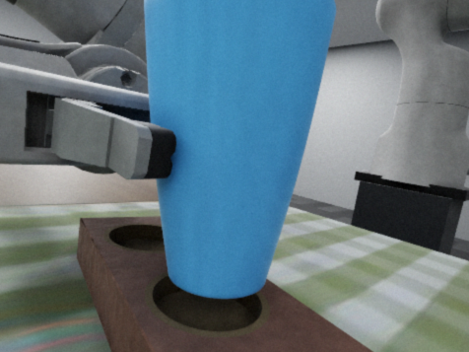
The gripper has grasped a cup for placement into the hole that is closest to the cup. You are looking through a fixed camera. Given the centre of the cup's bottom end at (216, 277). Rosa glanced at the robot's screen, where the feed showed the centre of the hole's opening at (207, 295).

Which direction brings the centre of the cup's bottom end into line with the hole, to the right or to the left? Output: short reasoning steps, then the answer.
Bottom at (216, 277), hole at (207, 295)
Gap along the axis ≈ 6.7 mm
Pushed straight in, it lands at (214, 291)
Its miss has a component of 5.9 px to the right
Scale that way ≈ 2.28 px/mm
Offset = 5.9 / 2.28 = 2.6 mm
Final answer: left
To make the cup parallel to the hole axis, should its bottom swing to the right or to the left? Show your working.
Bottom at (216, 277)
50 mm back along its center line: (225, 164)
If it were straight, that would be at (233, 165)
The difference has a component of 7.8 px to the left
At about 2.35 px/mm, that's 7.8 / 2.35 = 3.3 mm
Its top leans asin(3.3 / 50) = 4° that way, so its bottom points to the right
Final answer: left
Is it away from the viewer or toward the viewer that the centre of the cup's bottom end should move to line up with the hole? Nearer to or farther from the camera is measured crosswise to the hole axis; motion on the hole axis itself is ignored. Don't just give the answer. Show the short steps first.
Bottom at (216, 277), hole at (207, 295)
Gap along the axis ≈ 6.7 mm
Pushed straight in, it lands at (214, 291)
Its miss has a component of 5.6 px away from the viewer
Scale that way ≈ 1.16 px/mm
Offset = 5.6 / 1.16 = 4.8 mm
Final answer: toward
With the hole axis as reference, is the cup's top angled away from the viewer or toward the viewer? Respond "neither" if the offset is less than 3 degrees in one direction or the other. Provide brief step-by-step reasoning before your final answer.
If it were straight, the cup would be seen about 65° from end-on
It's seen about 67° from end-on
Its top leans 67 - 65 = 2° away from the viewer, so its bottom points toward the viewer
Final answer: neither
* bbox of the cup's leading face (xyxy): [168, 259, 264, 301]
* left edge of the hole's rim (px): (154, 286)
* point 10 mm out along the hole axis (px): (210, 274)
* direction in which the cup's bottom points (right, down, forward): [-0.08, 0.99, 0.08]
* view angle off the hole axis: 61 degrees
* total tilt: 5 degrees
